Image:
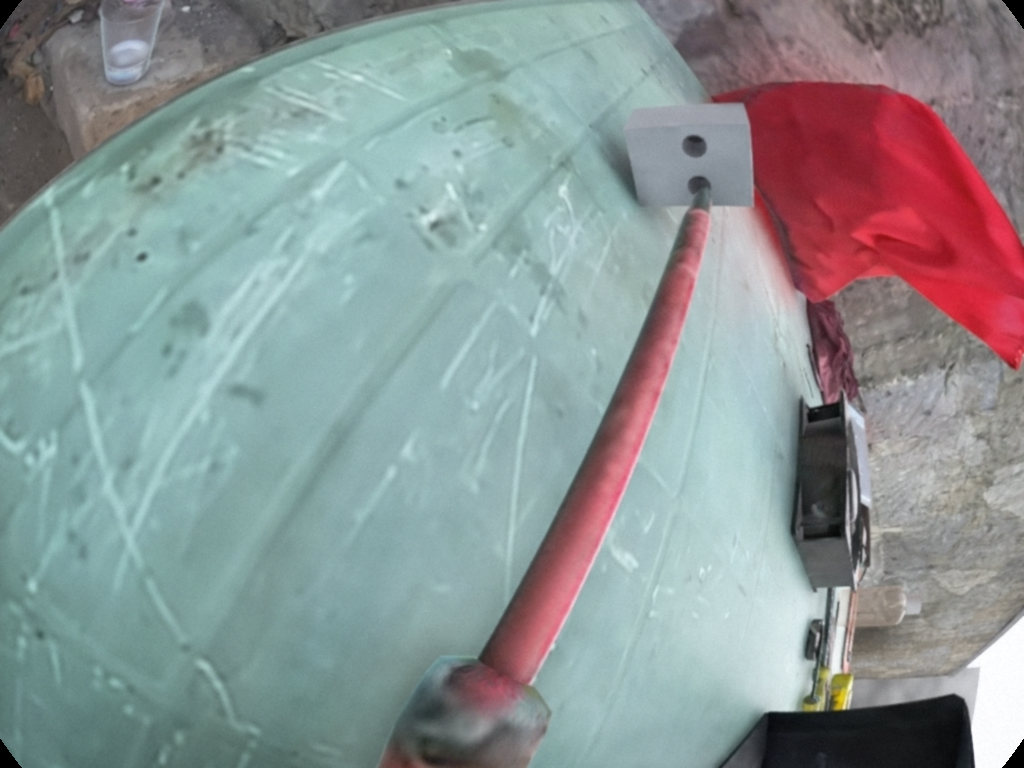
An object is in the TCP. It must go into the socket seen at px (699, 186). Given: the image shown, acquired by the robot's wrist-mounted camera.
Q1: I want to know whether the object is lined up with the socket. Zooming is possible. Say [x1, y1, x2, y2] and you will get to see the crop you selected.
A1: [650, 90, 810, 250]
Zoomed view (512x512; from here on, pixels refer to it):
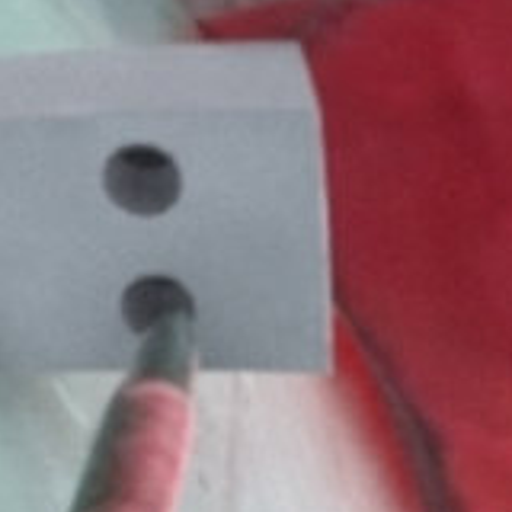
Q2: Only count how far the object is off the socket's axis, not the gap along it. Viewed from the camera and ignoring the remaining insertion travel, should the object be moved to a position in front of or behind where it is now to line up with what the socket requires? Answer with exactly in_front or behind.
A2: behind
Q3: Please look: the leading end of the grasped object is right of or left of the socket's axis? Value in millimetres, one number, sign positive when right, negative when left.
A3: +2.3
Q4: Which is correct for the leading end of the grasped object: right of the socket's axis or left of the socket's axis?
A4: Right
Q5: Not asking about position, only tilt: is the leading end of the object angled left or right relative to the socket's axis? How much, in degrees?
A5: Right, 6°
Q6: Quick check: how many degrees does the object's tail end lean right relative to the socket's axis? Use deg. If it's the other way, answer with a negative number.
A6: -6
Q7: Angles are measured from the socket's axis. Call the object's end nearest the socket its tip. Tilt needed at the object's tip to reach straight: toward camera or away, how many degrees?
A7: Toward, 2°
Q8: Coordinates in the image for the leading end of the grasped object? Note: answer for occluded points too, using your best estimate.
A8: [177, 322]
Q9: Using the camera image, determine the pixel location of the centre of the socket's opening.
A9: [158, 309]
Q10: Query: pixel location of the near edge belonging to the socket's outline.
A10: [159, 274]
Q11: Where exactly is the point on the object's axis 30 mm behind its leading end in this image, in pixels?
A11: [136, 458]
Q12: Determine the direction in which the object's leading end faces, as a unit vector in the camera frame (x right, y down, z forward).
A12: [0.46, -0.73, 0.50]
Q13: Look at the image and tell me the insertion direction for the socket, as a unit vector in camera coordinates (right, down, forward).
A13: [0.36, -0.78, 0.52]
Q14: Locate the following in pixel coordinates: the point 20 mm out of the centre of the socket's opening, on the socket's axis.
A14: [152, 389]
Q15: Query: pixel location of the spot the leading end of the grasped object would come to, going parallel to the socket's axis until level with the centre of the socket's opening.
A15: [179, 252]
